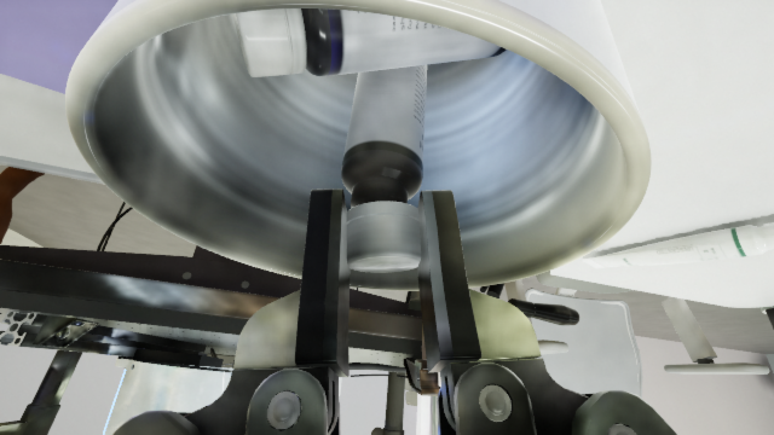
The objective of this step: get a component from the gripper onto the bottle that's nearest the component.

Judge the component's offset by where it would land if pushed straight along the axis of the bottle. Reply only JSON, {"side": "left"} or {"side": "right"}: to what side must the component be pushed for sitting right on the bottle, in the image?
{"side": "left"}
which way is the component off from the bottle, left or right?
right
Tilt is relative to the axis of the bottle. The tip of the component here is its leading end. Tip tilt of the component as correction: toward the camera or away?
As correction, the tip should be tilted 5° away from the camera.
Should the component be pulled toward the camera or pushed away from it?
pushed
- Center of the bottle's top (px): [378, 207]
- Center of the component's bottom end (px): [383, 216]
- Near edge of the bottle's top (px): [379, 193]
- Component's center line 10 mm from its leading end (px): [384, 252]
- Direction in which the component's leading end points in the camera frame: [-0.03, -0.93, 0.36]
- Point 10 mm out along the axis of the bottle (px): [375, 240]
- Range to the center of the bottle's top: 9.3 cm
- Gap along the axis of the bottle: 3.5 mm
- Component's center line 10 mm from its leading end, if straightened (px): [380, 250]
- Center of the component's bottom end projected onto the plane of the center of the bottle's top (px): [384, 205]
